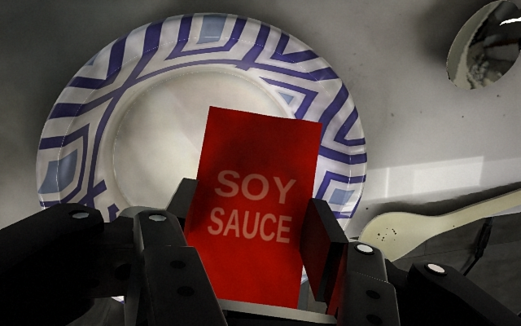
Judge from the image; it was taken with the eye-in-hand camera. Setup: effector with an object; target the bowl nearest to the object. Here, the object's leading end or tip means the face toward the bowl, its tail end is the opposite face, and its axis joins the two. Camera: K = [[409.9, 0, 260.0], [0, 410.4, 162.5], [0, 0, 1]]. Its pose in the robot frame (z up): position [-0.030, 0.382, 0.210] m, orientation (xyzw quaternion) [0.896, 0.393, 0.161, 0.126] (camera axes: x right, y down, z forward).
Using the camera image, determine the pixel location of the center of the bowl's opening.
(212, 188)

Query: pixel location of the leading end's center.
(249, 217)

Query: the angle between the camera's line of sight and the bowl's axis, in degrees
25°

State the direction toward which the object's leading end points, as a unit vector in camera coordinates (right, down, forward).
[-0.13, 0.19, 0.97]

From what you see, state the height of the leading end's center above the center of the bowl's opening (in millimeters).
31.2 mm

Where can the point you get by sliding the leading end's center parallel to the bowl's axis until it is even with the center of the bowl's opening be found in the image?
(238, 185)

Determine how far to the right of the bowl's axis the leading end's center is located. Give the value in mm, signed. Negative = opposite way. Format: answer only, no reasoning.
11.9

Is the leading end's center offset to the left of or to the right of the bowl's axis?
Right

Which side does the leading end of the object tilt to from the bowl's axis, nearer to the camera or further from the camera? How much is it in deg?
Further, 31°

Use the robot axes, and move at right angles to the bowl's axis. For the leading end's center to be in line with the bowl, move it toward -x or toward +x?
-x

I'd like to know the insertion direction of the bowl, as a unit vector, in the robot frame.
[0.00, 0.00, -1.00]

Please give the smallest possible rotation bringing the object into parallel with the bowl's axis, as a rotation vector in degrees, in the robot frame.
[19, 25, 0]
